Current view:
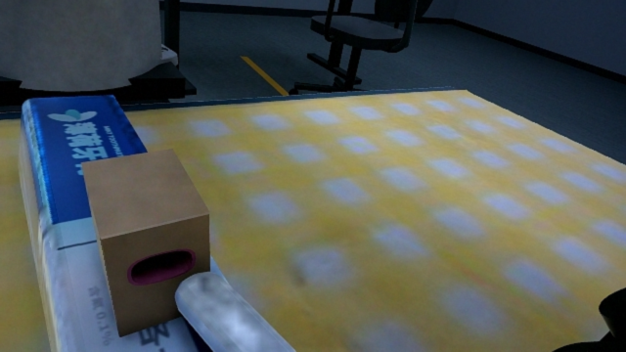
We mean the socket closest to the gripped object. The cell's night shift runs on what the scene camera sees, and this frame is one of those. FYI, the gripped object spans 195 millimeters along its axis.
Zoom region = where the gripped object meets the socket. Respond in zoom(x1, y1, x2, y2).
zoom(90, 152, 290, 352)
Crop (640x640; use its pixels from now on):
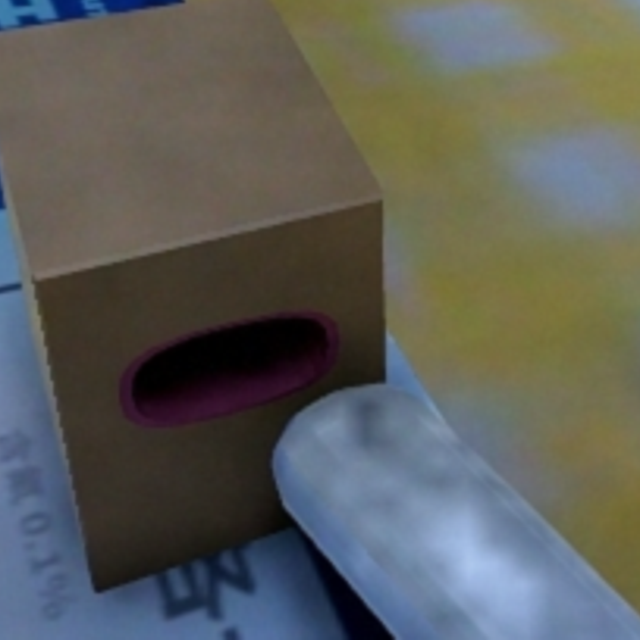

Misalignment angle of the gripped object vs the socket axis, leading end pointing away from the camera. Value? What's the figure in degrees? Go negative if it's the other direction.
-7

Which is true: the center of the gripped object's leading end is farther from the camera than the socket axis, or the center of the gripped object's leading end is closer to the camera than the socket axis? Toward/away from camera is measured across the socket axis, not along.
Farther

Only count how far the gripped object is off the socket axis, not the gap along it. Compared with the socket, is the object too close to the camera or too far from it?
Too far

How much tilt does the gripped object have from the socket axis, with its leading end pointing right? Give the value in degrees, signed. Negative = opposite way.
-13

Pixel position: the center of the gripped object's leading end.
(317, 407)

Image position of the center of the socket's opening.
(233, 368)

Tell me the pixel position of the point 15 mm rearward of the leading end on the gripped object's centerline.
(417, 522)

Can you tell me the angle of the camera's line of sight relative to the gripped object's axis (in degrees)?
57

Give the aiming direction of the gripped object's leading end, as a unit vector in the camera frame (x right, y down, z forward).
[-0.69, -0.51, 0.51]

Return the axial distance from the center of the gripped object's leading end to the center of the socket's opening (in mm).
2

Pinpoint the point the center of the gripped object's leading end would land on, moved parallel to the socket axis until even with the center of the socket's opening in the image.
(310, 392)

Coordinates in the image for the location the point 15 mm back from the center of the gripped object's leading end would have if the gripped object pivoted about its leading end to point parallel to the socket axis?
(373, 535)
